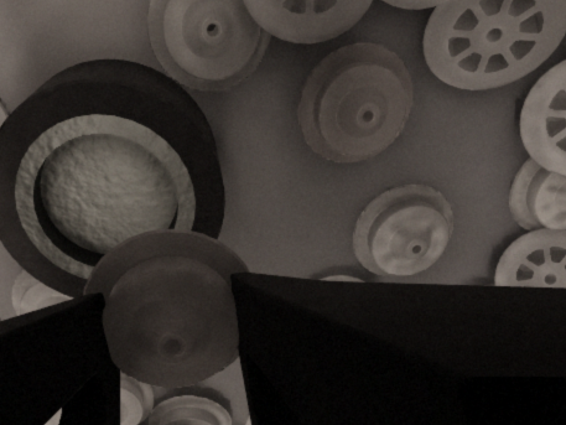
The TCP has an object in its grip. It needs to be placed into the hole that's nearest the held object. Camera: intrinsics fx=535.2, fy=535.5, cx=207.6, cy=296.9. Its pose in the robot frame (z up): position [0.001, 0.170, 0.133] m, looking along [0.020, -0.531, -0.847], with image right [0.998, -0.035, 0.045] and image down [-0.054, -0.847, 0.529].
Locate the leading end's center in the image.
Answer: [171, 309]
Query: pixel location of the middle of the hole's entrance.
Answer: [106, 205]
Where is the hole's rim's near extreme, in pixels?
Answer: [115, 135]
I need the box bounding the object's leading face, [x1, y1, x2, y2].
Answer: [83, 226, 257, 380]
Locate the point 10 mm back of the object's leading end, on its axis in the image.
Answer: [172, 341]
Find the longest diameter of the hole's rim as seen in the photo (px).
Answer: 147
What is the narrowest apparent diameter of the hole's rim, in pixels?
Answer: 131
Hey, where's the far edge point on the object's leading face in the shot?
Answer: [157, 380]
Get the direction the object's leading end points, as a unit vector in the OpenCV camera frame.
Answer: [-0.07, -0.45, 0.89]
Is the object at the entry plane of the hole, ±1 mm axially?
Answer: No
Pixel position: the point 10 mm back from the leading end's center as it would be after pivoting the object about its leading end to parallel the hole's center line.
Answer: [170, 346]
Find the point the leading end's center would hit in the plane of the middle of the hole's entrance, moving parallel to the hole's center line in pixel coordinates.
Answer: [173, 217]
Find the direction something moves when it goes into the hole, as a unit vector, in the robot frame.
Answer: [0.00, 0.00, -1.00]
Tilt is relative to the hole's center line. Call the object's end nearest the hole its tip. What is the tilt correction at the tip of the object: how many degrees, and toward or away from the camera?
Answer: 5° toward the camera
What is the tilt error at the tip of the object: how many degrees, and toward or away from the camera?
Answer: 5° away from the camera
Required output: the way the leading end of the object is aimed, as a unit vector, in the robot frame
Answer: [-0.03, -0.09, -1.00]
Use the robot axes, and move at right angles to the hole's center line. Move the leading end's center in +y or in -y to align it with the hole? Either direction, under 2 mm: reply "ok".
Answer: +y
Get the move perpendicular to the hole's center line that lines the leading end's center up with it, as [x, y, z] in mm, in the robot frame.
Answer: [-14.3, 3.6, 0.0]
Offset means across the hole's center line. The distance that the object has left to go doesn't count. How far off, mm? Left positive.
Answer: -14.8 mm
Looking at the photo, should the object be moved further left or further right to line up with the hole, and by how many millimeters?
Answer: Further left, 14.8 mm
